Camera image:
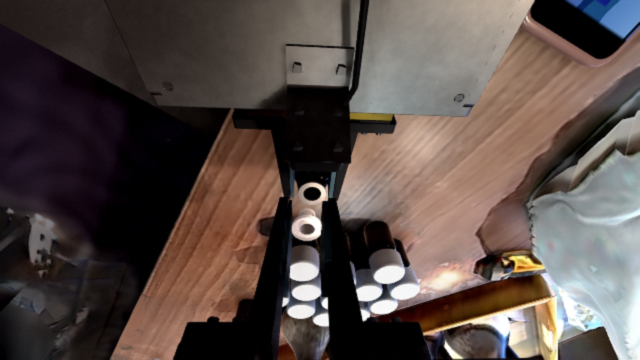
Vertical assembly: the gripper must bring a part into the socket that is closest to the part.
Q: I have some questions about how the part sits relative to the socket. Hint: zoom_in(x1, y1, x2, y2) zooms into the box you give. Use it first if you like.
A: zoom_in(260, 160, 360, 260)
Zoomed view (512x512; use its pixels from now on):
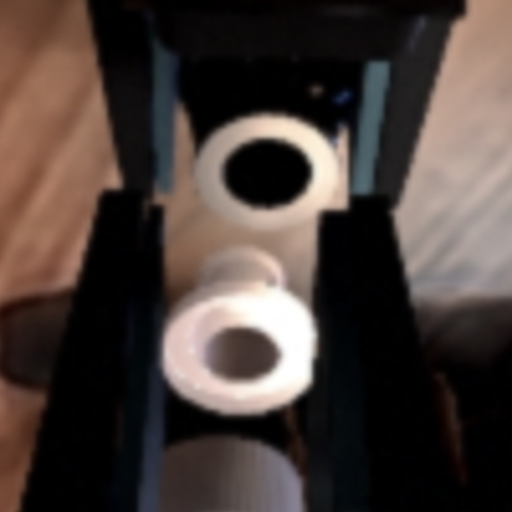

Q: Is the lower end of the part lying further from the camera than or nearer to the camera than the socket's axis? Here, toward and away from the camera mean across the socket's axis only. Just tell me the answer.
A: Nearer

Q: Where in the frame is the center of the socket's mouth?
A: (267, 173)

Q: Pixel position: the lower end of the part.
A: (242, 280)

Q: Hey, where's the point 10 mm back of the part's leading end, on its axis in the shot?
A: (241, 340)

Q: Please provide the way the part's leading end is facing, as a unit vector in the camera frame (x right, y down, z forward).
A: [-0.03, -0.53, 0.85]

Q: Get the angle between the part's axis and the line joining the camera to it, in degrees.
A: 40

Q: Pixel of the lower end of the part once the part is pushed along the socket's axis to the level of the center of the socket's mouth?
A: (242, 158)
